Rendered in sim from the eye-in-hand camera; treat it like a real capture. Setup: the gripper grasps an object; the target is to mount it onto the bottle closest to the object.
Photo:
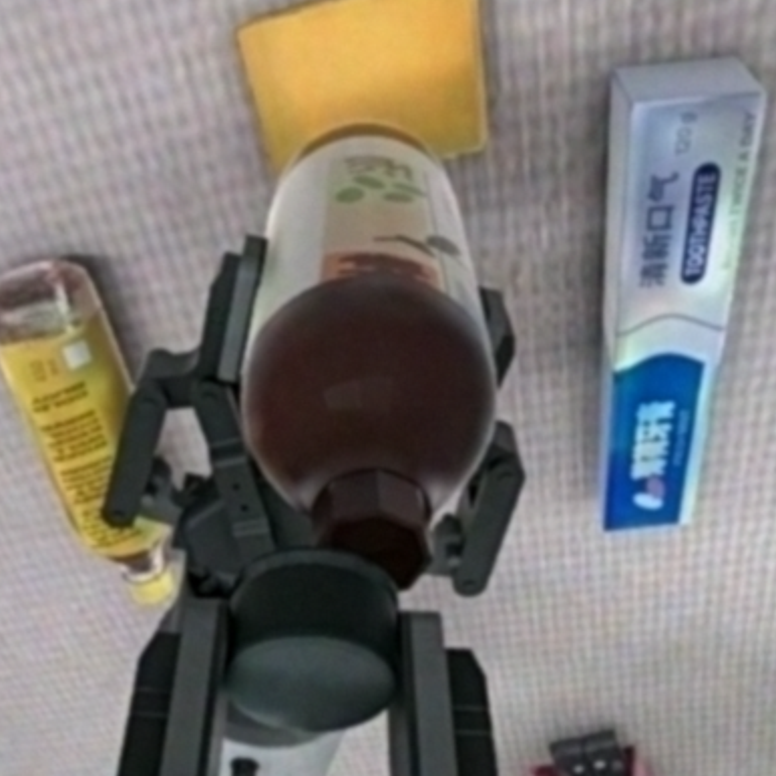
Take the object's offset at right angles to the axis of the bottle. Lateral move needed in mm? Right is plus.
11.0 mm
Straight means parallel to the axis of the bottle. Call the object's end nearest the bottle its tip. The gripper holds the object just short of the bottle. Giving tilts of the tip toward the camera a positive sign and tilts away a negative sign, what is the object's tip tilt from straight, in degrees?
+5°
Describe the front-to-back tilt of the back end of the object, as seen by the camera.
Leaning away from the camera
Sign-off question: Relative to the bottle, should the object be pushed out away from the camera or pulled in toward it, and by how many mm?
Out away from the camera, 6.7 mm
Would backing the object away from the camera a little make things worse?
No
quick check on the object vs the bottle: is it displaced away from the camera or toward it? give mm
toward the camera, 6.7 mm
